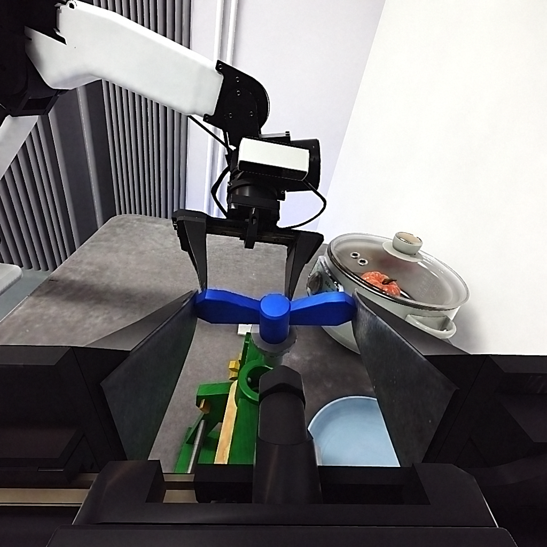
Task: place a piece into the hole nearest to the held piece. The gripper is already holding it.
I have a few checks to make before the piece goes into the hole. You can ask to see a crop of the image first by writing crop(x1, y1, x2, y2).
crop(200, 280, 330, 410)
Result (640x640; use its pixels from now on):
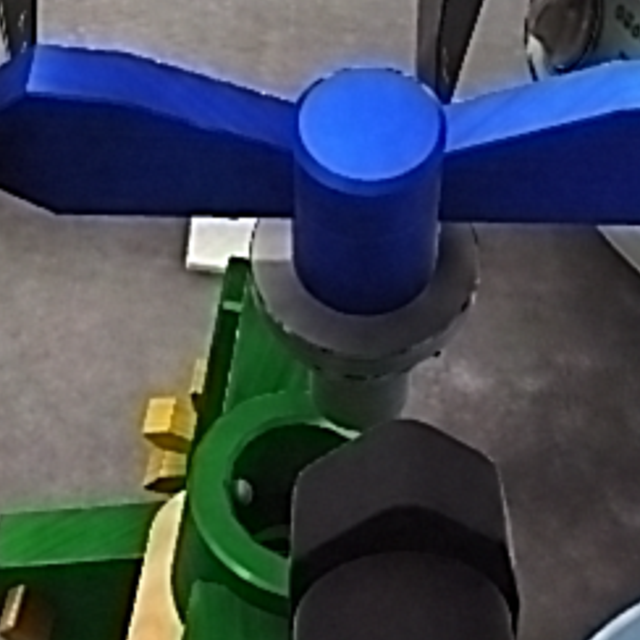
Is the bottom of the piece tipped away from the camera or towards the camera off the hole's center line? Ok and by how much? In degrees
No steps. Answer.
away, 16°
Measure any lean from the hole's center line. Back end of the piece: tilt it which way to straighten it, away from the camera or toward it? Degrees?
Away from the camera, 16°
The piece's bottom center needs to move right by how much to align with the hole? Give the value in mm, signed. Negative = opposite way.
-3
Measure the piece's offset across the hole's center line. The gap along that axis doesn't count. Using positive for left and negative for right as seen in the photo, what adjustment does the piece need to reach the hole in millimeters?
+3 mm
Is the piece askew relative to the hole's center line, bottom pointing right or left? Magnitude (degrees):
right, 7°
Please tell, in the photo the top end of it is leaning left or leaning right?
left
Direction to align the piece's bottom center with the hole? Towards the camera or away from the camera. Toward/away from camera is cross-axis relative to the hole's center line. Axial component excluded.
towards
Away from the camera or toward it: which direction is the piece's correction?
Toward the camera.
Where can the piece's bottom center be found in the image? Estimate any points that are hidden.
(359, 389)
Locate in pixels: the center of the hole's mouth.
(309, 485)
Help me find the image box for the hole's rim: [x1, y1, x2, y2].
[228, 418, 388, 559]
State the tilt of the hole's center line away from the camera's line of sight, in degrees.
38°
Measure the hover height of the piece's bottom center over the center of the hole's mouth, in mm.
15 mm
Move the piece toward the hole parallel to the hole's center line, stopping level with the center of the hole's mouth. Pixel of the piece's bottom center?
(336, 470)
